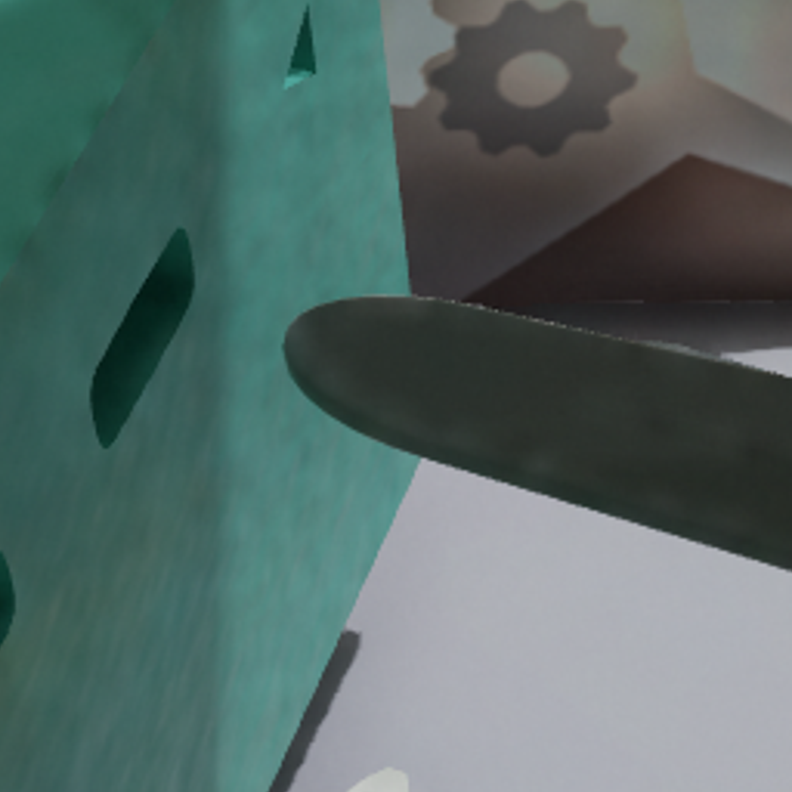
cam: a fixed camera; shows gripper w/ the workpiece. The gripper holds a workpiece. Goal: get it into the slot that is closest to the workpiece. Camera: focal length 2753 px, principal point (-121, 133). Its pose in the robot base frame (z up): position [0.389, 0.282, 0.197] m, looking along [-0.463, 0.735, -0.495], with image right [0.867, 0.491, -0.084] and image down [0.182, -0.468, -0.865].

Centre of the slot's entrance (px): (144, 336)
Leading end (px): (285, 337)
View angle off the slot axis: 69°
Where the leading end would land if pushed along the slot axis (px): (126, 300)
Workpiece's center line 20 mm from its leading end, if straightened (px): (558, 400)
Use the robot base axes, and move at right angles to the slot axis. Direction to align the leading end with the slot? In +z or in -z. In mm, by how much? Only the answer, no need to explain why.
-z, 4.8 mm
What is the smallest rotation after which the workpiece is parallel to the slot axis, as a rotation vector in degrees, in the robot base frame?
[0, -2, 0]
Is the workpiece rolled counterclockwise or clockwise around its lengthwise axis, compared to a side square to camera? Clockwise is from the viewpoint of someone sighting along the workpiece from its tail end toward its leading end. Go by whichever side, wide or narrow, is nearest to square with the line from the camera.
Clockwise
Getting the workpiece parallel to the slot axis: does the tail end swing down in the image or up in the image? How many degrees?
Up, 2°
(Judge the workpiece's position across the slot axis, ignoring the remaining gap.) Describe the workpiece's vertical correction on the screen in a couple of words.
Move it down
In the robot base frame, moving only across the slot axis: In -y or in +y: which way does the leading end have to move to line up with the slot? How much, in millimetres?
+y, 2.7 mm
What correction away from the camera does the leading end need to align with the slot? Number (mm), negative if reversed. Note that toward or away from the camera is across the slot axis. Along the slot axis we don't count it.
5.0
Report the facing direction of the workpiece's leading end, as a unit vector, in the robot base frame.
[-1.00, 0.00, 0.04]
